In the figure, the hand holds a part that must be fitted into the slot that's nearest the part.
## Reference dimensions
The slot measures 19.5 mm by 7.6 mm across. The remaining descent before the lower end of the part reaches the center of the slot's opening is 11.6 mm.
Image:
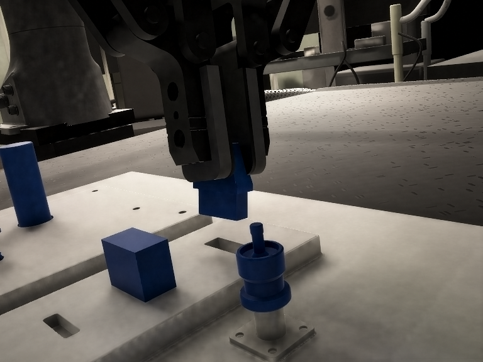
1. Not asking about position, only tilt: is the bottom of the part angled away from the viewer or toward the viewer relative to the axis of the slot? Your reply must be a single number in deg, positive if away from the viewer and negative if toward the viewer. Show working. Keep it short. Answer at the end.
If it were straight, the part would be seen about 72° from end-on
It's seen about 77° from end-on
Its top leans 77 - 72 = 5° away from the viewer, so its bottom points toward the viewer
=> -5
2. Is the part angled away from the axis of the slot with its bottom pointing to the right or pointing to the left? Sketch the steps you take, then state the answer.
Bottom at [222, 215]
10 mm back along its center line: [222, 189]
If it were straight, that would be at [218, 189]
The difference has a component of 3.8 px to the right
At about 2.76 px/mm, that's 3.8 / 2.76 = 1.4 mm
Its top leans asin(1.4 / 10) = 8° that way, so its bottom points to the left
=> left
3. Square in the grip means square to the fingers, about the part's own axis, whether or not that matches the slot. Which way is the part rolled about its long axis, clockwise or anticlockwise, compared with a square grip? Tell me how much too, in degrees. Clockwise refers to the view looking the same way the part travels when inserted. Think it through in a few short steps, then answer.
Across its bottom, its midline runs from [204, 212] to [242, 219]
Square in the fingers, that would run from [207, 211] to [239, 220]
So it's rolled about 10° anticlockwise
=> anticlockwise, 10°
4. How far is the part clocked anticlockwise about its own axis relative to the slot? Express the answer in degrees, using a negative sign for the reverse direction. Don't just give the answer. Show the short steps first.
Across its bottom, its midline runs from [204, 212] to [242, 219]
Matched to the slot, that would run from [207, 212] to [239, 220]
So it's rolled about 9° anticlockwise
=> +9
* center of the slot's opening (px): [227, 245]
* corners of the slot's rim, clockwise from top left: [203, 243], [218, 237], [252, 246], [237, 254]
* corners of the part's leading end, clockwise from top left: [198, 214], [209, 211], [247, 217], [236, 221]
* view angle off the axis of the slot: 68°
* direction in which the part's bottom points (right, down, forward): [0.00, 0.99, 0.15]
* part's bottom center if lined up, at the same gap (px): [222, 216]
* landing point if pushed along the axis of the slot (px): [227, 245]
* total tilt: 10°
